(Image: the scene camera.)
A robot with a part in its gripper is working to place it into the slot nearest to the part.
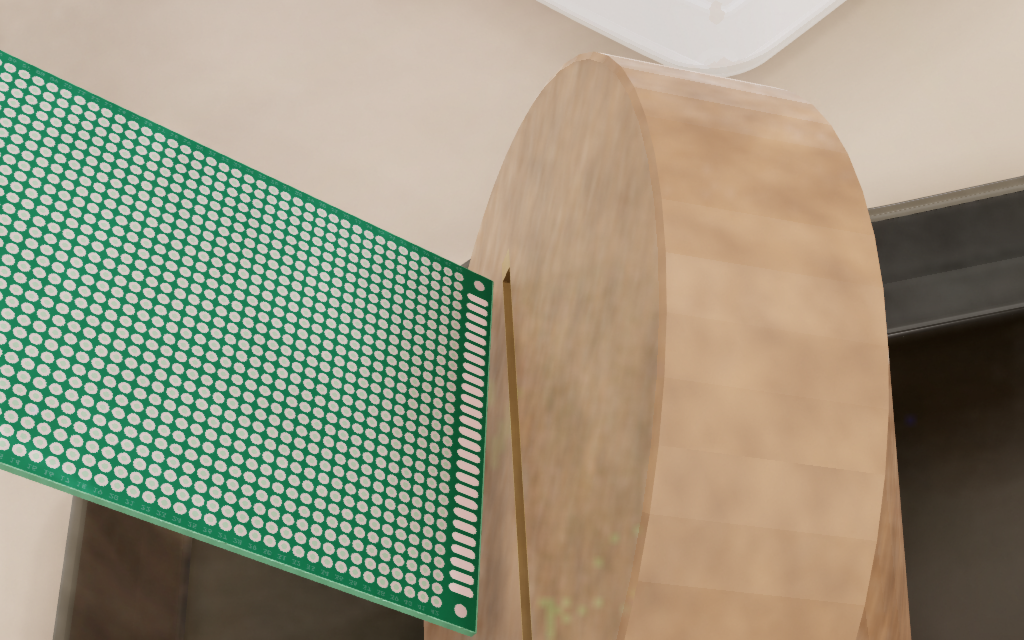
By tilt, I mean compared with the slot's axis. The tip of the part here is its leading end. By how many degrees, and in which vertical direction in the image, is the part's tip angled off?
14° down

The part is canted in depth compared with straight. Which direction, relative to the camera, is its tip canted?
Away from the camera
